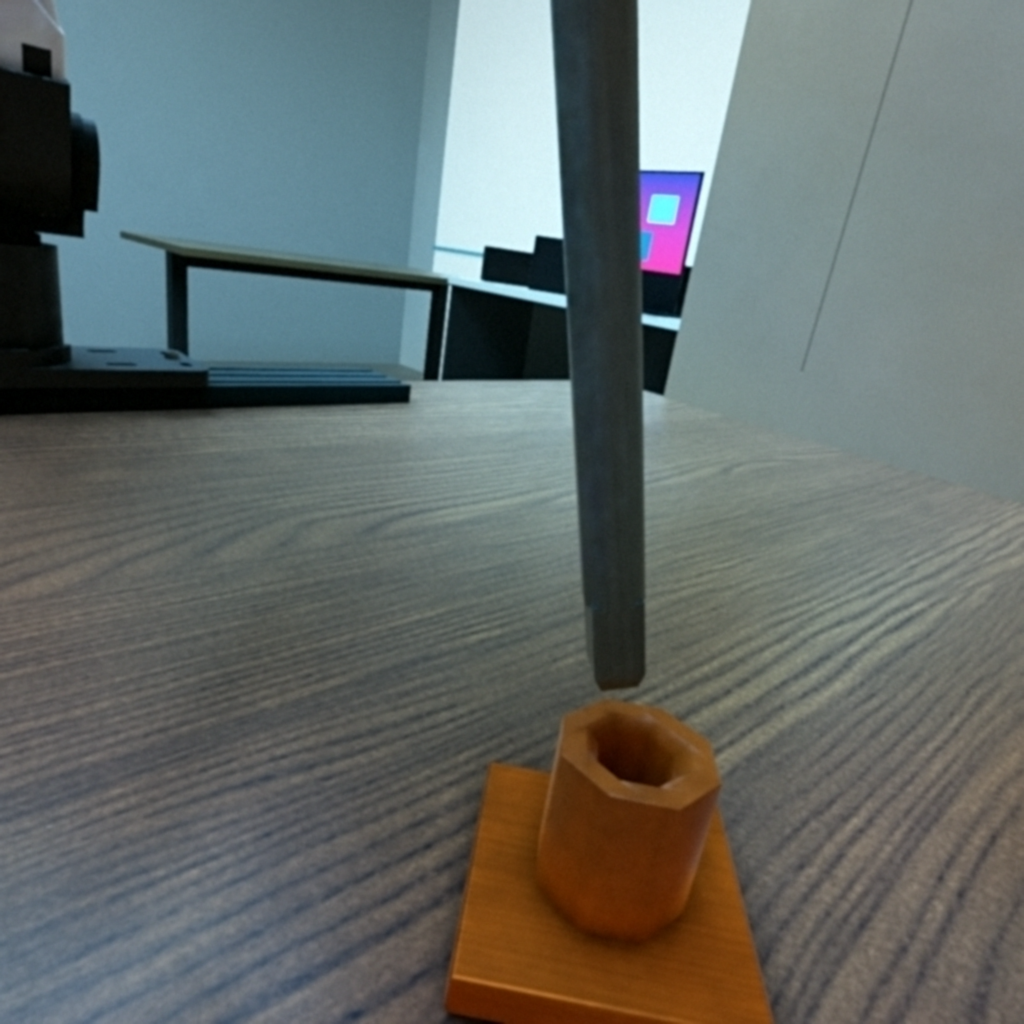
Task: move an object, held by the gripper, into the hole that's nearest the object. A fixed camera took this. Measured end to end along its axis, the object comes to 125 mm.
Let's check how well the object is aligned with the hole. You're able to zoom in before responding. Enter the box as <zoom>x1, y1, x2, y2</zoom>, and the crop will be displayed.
<zoom>370, 470, 730, 830</zoom>
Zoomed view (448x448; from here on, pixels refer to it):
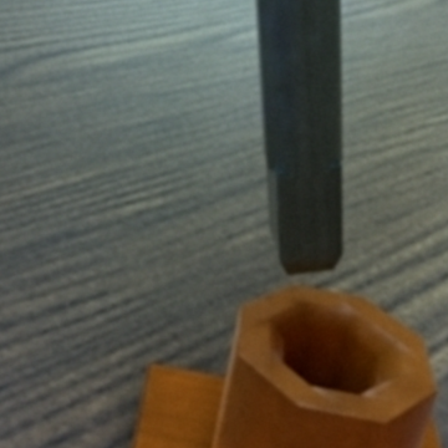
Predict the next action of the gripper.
Tilt the object's upper end 11° to the right and 8° away from the viewer, pivoting on its lower end. Move the object 6.1 mm to the right and 2.5 mm away from the viewer. Then push it straight in.
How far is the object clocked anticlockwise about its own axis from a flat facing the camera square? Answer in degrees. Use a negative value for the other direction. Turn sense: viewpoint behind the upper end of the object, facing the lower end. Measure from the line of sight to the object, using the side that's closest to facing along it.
11
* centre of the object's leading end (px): [306, 259]
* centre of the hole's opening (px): [334, 345]
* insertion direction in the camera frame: [-0.14, 0.93, 0.33]
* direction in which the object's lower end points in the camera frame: [0.09, 0.91, 0.40]
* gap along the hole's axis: 13.1 mm
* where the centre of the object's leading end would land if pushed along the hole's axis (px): [287, 343]
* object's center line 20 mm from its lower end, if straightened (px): [337, 119]
